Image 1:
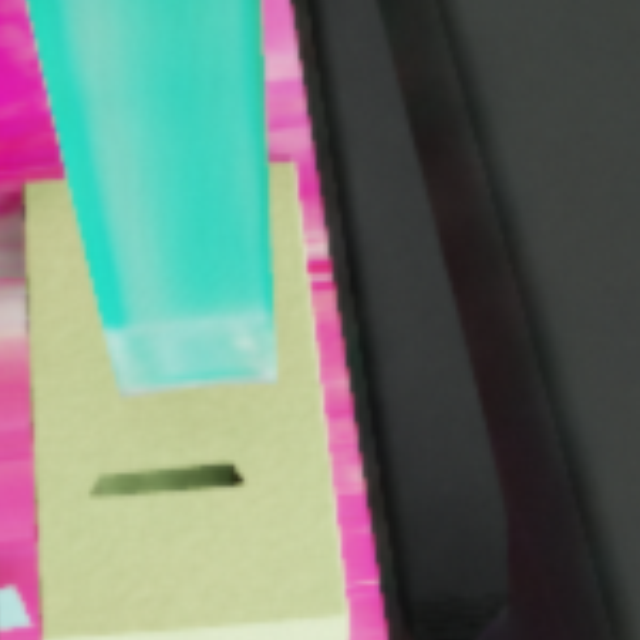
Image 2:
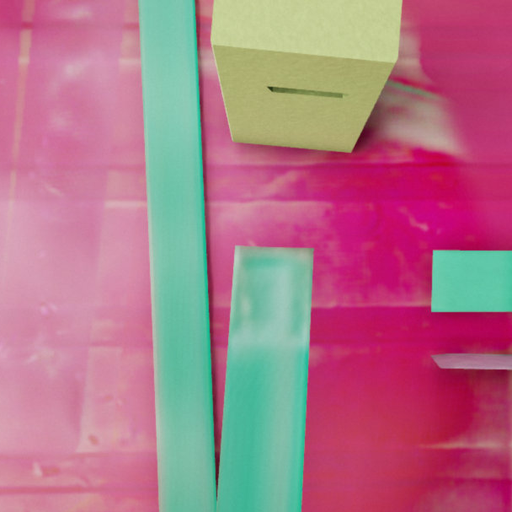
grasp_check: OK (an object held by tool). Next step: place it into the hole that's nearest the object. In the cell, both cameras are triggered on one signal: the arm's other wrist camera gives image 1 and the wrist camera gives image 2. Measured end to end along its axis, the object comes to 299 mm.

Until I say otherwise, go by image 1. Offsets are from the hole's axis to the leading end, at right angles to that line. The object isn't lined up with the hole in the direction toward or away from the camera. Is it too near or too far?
Too near
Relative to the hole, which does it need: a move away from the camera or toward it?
away
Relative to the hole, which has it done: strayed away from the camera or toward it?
toward
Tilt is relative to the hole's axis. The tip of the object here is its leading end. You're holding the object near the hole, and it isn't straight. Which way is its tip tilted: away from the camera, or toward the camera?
away
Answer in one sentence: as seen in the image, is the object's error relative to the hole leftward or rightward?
Its error is rightward.
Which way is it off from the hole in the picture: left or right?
Right
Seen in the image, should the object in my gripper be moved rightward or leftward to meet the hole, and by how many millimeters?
Leftward, 4.3 mm
